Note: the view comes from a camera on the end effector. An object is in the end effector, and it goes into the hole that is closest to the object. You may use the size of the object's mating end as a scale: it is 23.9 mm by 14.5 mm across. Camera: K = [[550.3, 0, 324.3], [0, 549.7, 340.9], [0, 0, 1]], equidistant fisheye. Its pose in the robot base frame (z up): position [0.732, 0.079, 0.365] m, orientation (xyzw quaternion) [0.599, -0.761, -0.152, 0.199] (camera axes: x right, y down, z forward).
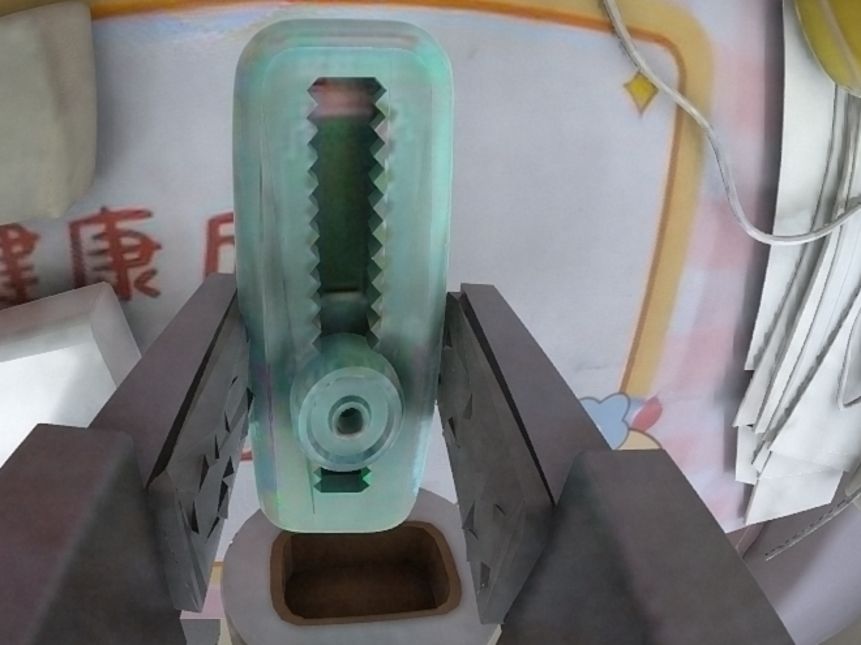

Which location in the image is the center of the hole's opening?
[364, 569]

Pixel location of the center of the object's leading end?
[337, 512]

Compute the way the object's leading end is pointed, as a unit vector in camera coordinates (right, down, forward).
[0.00, 0.88, 0.48]

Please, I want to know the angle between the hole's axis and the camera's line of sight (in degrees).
38°

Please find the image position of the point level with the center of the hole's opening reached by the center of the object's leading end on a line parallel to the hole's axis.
[335, 569]

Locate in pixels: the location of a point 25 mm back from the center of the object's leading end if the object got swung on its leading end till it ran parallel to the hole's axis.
[341, 380]

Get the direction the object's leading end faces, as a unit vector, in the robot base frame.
[-0.98, 0.20, -0.01]

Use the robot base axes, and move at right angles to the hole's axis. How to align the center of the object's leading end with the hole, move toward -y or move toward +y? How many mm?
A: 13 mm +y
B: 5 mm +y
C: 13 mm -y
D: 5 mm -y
D

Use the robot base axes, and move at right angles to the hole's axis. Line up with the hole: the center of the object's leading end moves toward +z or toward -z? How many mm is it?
+z, 1 mm

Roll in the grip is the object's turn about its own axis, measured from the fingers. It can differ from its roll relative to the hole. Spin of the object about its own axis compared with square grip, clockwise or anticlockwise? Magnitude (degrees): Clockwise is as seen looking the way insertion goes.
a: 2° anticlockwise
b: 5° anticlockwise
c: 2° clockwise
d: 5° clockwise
b

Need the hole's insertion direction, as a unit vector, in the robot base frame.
[-0.98, 0.21, 0.00]

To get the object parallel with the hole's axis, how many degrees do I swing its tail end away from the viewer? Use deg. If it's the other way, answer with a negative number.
+1

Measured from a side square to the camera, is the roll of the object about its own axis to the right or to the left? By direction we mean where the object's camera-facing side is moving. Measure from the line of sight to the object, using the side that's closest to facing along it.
right

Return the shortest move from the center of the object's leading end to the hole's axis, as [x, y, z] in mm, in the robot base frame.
[-1.0, -4.9, 0.6]
